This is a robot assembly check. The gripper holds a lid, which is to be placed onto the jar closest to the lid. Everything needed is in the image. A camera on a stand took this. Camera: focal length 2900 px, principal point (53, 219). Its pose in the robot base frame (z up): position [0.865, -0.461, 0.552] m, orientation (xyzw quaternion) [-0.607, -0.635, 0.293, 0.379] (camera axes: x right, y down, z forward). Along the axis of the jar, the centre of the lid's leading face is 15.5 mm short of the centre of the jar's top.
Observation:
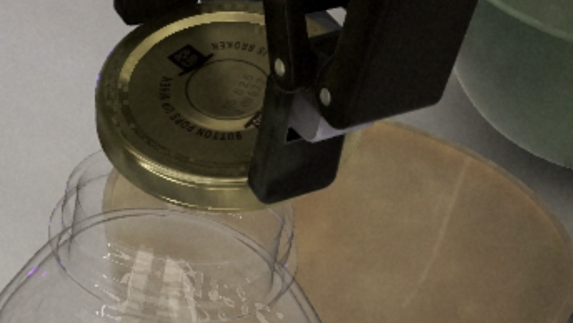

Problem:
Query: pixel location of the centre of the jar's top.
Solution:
(181, 199)
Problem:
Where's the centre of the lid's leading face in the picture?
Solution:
(229, 116)
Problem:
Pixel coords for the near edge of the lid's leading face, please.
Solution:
(217, 213)
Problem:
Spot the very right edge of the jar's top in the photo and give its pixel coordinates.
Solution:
(296, 220)
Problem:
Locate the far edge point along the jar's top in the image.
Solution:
(192, 140)
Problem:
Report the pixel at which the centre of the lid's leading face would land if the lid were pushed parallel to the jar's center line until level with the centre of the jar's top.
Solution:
(219, 168)
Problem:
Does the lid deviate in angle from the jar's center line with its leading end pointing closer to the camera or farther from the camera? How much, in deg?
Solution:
15.3° farther
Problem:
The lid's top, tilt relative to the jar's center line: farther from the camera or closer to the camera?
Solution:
closer
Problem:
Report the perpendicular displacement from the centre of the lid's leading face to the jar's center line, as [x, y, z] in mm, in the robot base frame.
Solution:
[16.1, -10.7, 0.0]
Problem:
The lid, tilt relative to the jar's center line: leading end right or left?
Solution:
right
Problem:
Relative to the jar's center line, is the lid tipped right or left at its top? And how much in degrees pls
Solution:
8.1° left
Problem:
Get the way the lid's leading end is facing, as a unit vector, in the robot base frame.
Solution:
[-0.24, 0.18, -0.95]
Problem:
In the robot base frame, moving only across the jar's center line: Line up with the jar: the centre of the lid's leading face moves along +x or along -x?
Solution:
+x
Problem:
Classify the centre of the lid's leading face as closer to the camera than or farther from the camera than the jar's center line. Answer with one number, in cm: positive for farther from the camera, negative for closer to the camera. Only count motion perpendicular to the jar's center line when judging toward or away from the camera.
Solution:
1.76
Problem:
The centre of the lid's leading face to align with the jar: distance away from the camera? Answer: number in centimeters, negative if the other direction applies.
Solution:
-1.76
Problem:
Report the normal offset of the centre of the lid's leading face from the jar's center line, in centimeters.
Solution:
1.93
